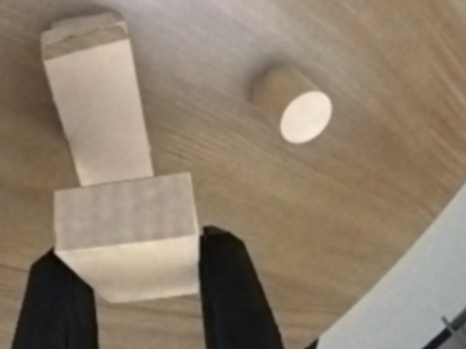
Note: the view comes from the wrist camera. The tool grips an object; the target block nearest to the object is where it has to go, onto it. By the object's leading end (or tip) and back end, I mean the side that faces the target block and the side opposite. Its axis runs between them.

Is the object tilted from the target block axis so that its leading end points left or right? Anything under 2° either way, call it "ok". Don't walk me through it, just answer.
Right
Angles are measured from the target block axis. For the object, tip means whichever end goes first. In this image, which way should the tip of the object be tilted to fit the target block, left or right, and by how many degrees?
Left, 11 degrees
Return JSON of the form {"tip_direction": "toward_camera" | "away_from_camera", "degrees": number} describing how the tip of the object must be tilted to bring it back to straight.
{"tip_direction": "away_from_camera", "degrees": 23}
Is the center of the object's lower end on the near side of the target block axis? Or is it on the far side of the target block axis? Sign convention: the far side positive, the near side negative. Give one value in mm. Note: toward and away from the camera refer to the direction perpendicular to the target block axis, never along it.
5.1
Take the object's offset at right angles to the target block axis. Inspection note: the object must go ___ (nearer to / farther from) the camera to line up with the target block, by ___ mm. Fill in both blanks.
Nearer to, 5.1 mm
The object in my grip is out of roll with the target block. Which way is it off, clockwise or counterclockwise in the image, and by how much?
Counterclockwise, by 3°.
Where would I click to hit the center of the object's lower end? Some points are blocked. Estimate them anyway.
x=138, y=227
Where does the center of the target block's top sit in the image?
x=103, y=124
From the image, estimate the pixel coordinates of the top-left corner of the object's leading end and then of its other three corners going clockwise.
x=52, y=189, x=189, y=170, x=193, y=251, x=106, y=262
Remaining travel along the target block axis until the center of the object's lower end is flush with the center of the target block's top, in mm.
48.9 mm
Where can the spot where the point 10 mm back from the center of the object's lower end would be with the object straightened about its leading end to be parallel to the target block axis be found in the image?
x=146, y=254
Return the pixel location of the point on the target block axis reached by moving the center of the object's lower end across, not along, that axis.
x=130, y=216
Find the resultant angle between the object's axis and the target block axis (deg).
25
